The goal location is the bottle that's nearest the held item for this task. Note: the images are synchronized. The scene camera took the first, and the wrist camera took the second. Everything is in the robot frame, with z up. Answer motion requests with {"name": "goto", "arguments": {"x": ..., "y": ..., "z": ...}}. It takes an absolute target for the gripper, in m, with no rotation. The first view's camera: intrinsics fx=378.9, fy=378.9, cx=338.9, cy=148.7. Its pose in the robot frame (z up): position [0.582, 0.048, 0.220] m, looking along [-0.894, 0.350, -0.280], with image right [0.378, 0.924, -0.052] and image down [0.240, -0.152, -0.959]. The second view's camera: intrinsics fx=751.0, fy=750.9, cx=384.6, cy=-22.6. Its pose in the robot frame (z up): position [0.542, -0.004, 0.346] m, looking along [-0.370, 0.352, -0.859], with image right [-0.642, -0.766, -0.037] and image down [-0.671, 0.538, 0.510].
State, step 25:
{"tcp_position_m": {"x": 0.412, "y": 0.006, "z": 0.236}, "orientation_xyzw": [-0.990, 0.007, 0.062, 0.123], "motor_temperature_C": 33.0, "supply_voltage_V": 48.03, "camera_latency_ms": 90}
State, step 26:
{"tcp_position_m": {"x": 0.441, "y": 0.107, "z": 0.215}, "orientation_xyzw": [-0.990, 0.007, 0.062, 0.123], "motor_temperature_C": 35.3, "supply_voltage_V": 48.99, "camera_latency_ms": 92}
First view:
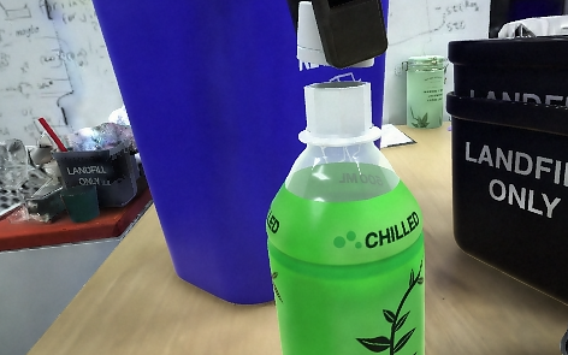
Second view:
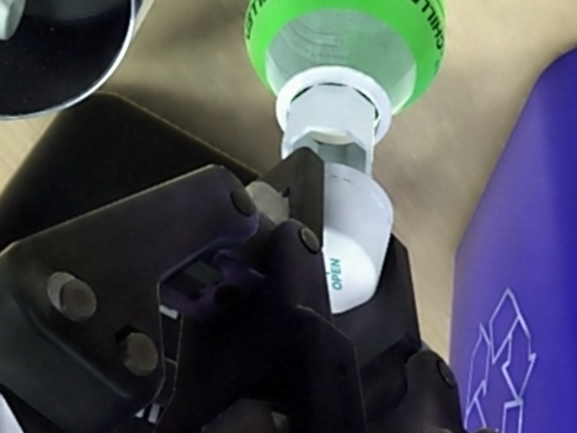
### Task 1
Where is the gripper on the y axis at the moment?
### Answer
0.107
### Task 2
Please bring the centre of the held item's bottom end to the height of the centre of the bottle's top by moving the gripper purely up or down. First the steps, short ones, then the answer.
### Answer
Now at {"x": 0.441, "y": 0.107, "z": 0.215}
Move by {"x": 0.000, "y": 0.000, "z": -0.008}
x: 0.441 + 0.000 = 0.441
y: 0.107 + 0.000 = 0.107
z: 0.215 - 0.008 = 0.207
=> {"name": "goto", "arguments": {"x": 0.441, "y": 0.107, "z": 0.207}}
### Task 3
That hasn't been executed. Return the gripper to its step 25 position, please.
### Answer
{"name": "goto", "arguments": {"x": 0.412, "y": 0.006, "z": 0.236}}
